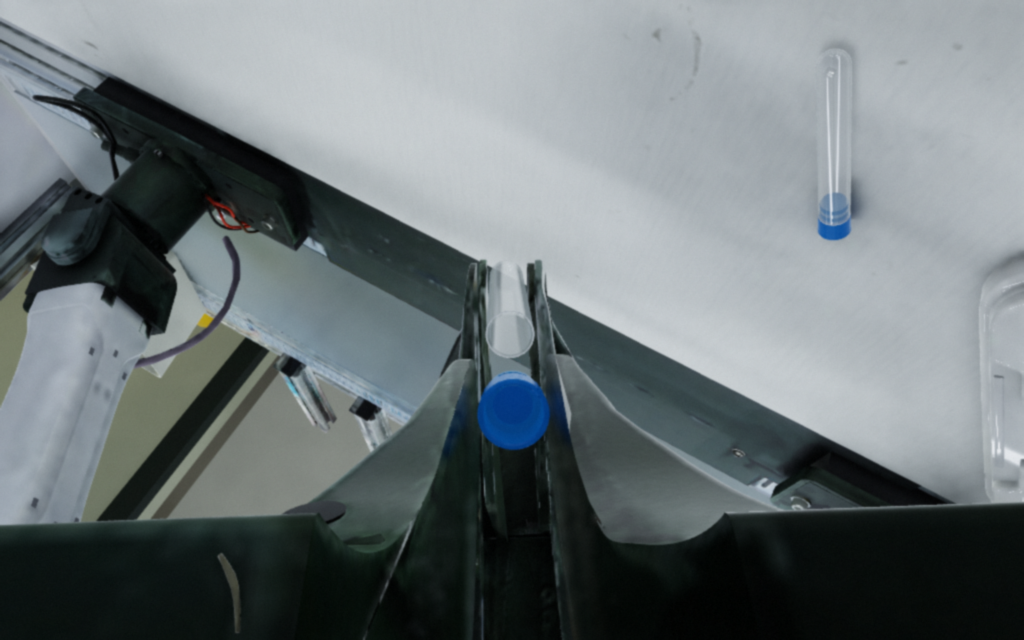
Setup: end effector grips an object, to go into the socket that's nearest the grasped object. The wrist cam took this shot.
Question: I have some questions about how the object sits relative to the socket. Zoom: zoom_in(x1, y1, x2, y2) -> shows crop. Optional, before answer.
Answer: zoom_in(380, 270, 610, 500)
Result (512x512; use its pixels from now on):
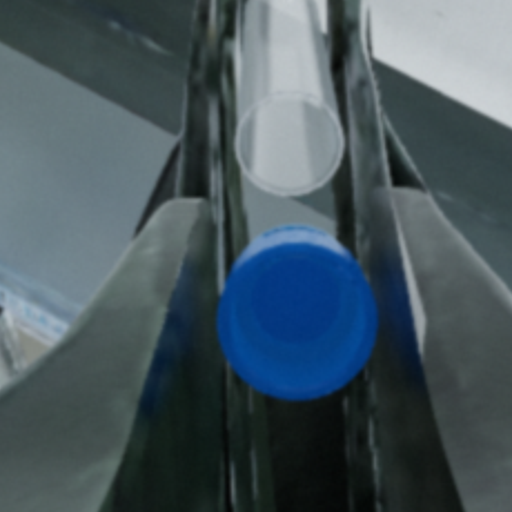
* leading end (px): [294, 281]
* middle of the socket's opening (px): [289, 143]
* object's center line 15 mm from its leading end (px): [297, 317]
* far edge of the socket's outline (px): [292, 192]
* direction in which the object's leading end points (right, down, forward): [-0.01, -0.09, 1.00]
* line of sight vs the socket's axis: 16°
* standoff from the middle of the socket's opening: 35.2 mm
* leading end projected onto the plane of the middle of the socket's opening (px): [288, 168]
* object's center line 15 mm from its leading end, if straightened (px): [298, 347]
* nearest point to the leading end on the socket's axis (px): [296, 252]
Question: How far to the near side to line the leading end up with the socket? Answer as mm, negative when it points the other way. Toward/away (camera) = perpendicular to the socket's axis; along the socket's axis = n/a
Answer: +2.8
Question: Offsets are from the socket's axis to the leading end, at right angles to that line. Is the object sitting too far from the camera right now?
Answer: Yes
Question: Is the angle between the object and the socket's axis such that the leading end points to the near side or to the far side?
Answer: far side
